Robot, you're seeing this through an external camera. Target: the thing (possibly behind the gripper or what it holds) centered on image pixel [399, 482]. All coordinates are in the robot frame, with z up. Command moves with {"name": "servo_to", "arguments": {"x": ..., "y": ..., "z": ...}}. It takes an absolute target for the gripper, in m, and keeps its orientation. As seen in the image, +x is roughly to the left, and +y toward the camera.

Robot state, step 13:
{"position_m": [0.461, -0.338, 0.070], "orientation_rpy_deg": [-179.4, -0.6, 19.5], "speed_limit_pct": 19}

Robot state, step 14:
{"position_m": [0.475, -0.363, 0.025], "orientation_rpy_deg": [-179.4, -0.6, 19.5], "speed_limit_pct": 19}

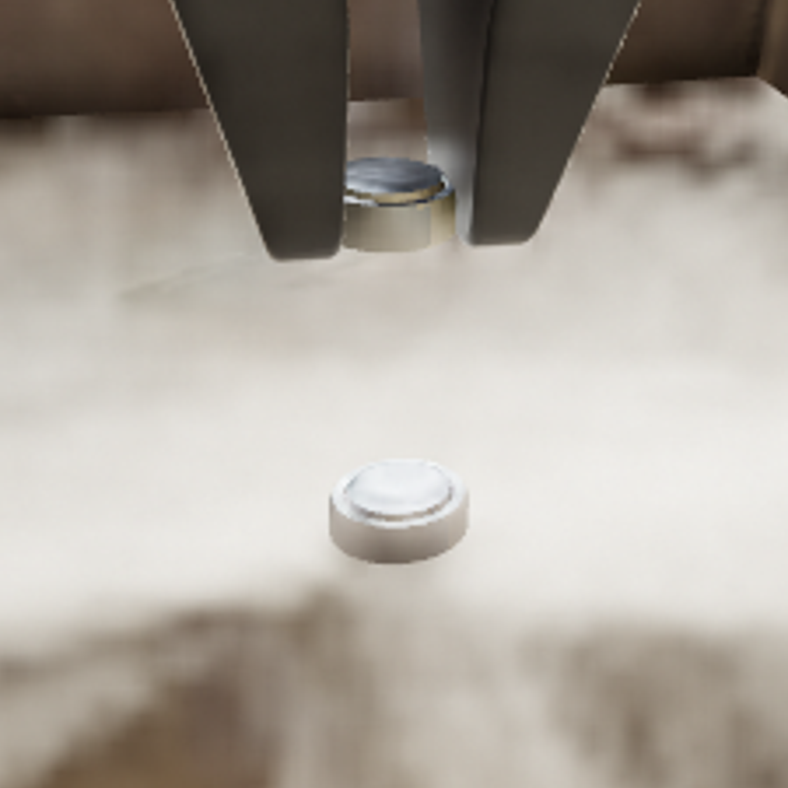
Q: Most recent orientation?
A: [-179.4, -0.6, 19.5]

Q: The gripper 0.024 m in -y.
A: {"name": "servo_to", "arguments": {"x": 0.475, "y": -0.387, "z": 0.025}}

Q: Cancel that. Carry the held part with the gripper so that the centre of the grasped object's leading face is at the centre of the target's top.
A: {"name": "servo_to", "arguments": {"x": 0.474, "y": -0.361, "z": 0.008}}
